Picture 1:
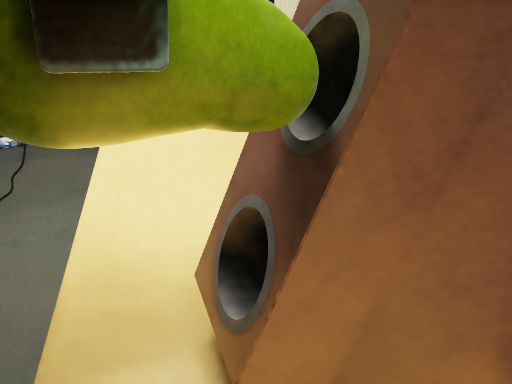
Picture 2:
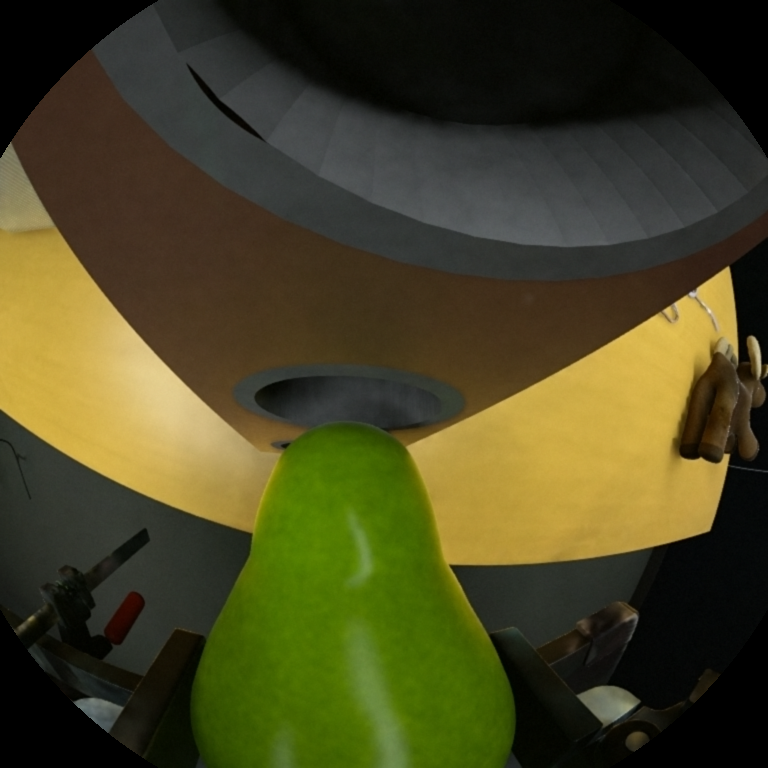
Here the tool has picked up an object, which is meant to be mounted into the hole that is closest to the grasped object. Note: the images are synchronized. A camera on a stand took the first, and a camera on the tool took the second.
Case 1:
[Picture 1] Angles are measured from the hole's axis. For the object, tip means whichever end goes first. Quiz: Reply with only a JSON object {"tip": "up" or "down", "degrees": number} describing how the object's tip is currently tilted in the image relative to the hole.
{"tip": "down", "degrees": 3}

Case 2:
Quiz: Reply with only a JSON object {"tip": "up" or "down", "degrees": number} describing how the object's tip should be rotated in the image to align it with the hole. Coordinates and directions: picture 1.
{"tip": "up", "degrees": 3}

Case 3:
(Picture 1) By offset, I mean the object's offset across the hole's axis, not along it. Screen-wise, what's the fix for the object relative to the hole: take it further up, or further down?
Take it further up on the screen.
